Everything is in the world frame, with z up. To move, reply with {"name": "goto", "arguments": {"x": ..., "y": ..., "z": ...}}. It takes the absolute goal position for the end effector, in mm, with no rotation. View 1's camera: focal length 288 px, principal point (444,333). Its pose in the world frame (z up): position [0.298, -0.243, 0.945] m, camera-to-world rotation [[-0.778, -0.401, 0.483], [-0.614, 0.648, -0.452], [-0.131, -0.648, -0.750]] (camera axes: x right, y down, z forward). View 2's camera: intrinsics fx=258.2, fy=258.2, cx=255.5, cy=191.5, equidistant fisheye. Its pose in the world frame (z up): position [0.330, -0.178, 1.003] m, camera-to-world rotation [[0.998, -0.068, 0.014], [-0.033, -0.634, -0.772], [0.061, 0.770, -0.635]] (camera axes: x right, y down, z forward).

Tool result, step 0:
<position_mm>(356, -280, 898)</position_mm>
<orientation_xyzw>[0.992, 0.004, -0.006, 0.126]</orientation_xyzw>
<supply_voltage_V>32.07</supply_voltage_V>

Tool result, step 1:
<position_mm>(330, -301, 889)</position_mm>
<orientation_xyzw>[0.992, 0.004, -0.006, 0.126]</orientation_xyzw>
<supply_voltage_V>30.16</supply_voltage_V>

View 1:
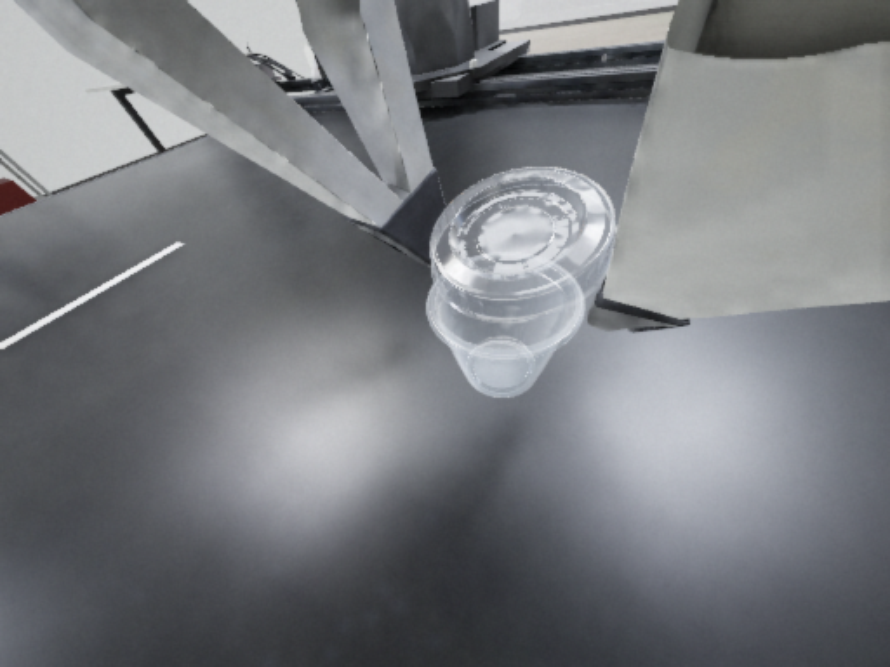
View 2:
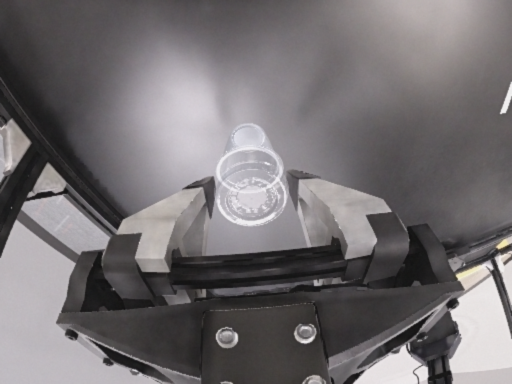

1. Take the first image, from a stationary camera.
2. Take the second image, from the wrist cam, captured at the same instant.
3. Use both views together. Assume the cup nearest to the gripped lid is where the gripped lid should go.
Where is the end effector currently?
(330, -301, 889)
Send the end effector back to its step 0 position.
{"name": "goto", "arguments": {"x": 356, "y": -280, "z": 898}}
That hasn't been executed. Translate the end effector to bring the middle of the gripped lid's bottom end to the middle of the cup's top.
{"name": "goto", "arguments": {"x": 330, "y": -294, "z": 877}}
